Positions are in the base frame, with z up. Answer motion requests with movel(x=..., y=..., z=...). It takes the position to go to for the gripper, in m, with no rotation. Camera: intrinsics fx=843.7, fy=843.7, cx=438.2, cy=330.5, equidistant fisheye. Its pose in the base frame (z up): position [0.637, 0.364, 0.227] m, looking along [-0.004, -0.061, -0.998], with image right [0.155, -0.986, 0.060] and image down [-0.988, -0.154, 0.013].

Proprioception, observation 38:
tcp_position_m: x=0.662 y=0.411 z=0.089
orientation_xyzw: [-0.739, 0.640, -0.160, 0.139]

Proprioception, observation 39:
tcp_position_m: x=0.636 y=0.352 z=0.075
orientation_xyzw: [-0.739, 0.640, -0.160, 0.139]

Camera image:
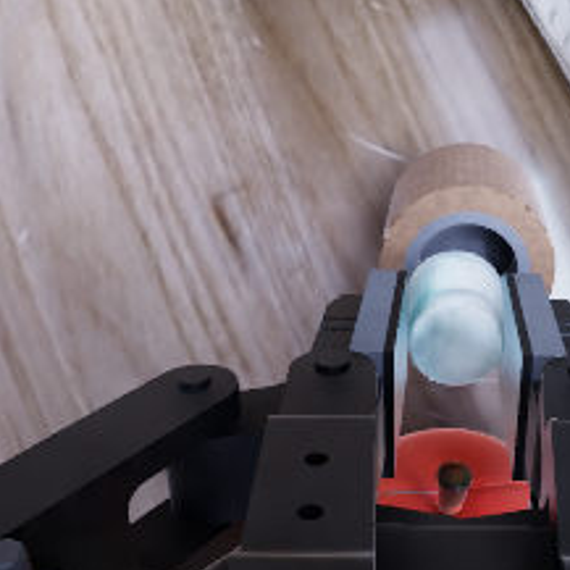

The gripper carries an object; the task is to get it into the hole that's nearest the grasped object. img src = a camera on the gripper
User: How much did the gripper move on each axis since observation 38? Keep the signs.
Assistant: x=-0.026 y=-0.059 z=-0.014

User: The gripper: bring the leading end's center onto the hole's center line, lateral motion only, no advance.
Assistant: movel(x=0.639, y=0.350, z=0.077)
